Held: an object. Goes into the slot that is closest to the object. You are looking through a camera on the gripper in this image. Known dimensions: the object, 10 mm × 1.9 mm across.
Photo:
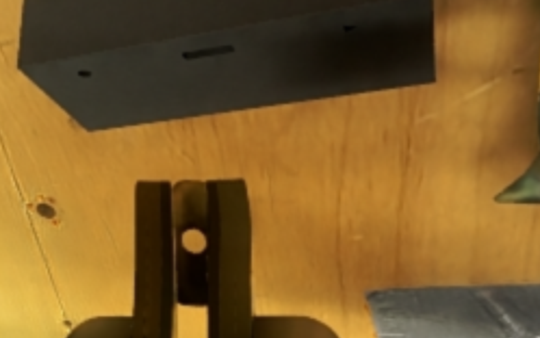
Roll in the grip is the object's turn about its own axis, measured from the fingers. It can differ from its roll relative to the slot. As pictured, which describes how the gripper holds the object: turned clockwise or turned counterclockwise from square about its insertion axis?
It's held turned clockwise from square.
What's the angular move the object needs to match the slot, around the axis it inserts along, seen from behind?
27 degrees counterclockwise
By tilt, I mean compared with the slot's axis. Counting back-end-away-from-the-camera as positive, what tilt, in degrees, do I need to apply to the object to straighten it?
6 degrees
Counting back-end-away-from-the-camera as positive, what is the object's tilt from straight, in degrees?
-6 degrees
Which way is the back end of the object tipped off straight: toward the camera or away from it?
The back end is tipped toward the camera.
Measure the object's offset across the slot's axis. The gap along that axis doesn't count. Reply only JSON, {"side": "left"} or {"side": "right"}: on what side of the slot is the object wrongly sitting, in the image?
{"side": "left"}
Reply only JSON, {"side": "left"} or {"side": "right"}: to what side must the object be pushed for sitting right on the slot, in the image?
{"side": "right"}
